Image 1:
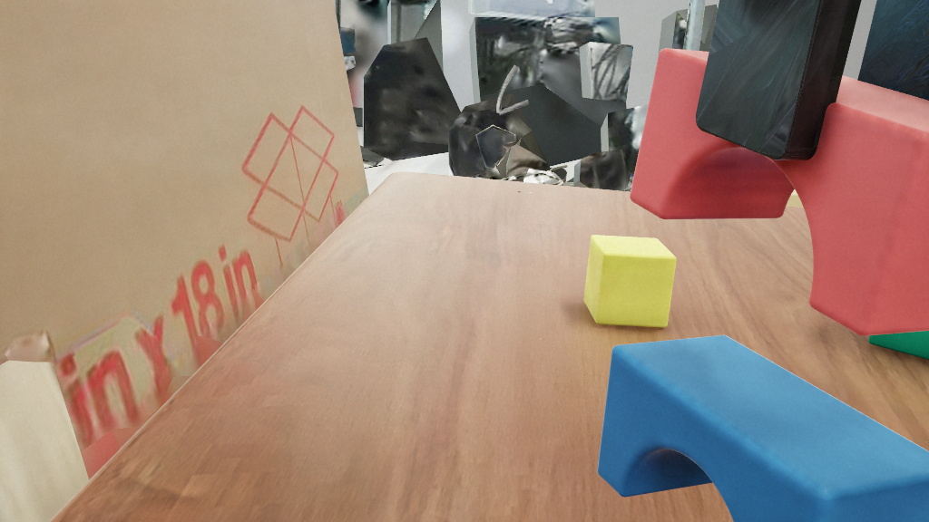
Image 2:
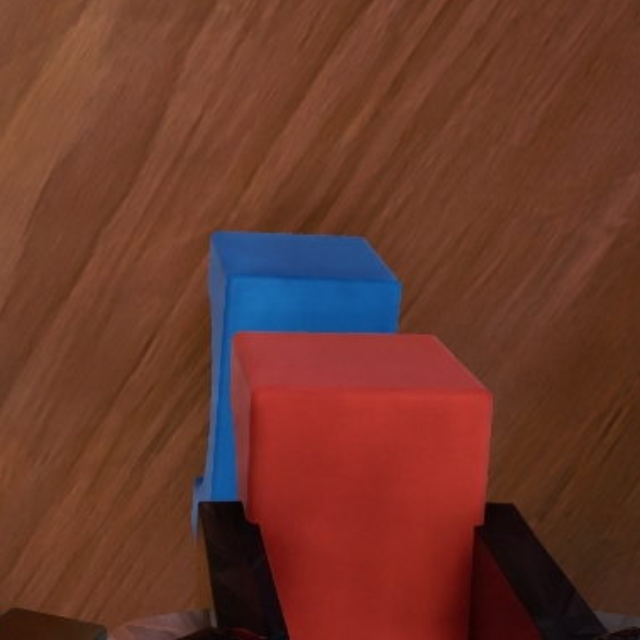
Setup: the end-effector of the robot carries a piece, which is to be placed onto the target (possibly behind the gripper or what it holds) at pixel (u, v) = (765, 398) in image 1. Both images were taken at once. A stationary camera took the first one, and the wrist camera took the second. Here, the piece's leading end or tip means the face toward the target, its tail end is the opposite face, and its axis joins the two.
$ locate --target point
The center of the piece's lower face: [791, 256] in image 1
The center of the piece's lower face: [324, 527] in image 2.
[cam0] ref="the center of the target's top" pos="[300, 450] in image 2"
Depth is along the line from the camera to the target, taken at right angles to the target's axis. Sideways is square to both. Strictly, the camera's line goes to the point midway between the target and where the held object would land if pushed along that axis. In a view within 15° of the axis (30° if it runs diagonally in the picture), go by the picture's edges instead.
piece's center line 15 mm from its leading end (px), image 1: [815, 173]
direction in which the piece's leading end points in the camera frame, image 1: [-0.14, 0.93, 0.35]
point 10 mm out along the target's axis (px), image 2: [310, 476]
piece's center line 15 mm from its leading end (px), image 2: [341, 571]
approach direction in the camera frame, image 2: [-0.02, -0.29, 0.96]
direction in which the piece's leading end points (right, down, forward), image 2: [0.01, -0.20, 0.98]
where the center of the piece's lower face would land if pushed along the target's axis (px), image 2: [296, 452]
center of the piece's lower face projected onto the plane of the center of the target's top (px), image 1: [767, 397]

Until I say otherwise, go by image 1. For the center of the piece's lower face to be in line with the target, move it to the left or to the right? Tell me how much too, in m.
0.0003 m left

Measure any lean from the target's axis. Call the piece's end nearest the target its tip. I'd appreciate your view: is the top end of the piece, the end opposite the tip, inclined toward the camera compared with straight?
Yes

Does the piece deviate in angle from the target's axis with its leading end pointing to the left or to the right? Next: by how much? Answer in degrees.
5 degrees left

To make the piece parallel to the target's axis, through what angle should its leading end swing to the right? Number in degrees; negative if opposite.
5

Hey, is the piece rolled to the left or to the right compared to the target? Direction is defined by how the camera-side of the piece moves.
right

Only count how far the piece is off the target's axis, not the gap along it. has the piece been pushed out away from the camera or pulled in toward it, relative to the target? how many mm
pushed out away from the camera, 0.8 mm

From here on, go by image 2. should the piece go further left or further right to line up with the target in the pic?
further right
